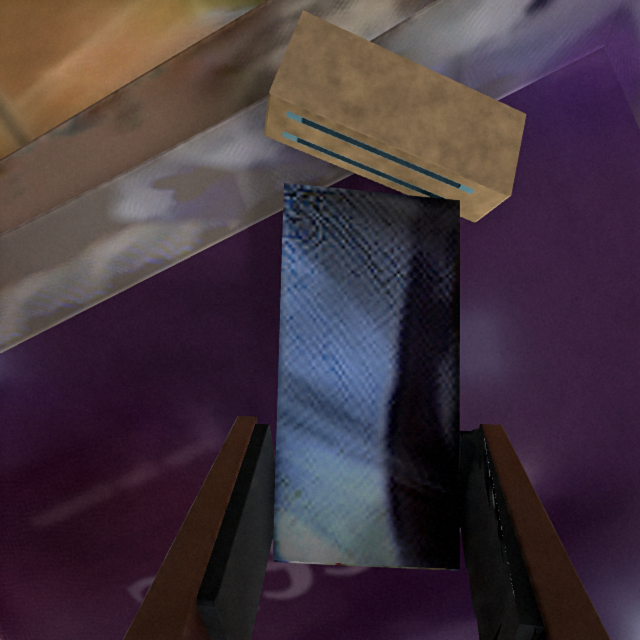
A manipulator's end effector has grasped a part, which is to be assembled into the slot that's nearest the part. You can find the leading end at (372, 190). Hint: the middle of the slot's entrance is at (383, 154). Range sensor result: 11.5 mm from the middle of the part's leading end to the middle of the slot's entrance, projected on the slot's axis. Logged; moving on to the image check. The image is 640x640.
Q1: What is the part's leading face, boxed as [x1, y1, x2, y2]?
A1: [284, 183, 459, 195]
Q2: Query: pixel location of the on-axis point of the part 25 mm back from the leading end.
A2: (371, 287)
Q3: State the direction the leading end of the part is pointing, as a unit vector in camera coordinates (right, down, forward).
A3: [0.04, -0.99, 0.16]
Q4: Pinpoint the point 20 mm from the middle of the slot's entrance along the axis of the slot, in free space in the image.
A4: (363, 220)
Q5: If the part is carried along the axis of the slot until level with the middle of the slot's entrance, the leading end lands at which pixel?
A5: (384, 152)
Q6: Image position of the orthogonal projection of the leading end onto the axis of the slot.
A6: (371, 191)
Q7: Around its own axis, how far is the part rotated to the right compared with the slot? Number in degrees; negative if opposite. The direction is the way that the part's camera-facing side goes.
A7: -8
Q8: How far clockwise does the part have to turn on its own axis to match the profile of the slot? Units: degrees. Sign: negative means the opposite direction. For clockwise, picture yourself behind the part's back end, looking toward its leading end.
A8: 8
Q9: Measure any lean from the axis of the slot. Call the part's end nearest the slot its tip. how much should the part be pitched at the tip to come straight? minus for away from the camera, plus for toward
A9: -6°
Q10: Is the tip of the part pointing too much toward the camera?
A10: Yes
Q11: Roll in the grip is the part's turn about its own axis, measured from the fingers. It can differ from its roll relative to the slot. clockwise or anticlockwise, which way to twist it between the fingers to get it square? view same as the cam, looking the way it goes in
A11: anticlockwise
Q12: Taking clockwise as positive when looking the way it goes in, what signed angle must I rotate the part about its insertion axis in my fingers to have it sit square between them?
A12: -11°
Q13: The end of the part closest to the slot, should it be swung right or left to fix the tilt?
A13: It should be swung right.
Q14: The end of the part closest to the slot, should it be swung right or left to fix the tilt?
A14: It should be swung right.
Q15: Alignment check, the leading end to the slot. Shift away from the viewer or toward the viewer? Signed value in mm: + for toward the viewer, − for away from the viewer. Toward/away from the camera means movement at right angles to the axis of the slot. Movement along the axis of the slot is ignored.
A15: -0.6
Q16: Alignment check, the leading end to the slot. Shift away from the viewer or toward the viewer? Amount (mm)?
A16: 0.6 mm away
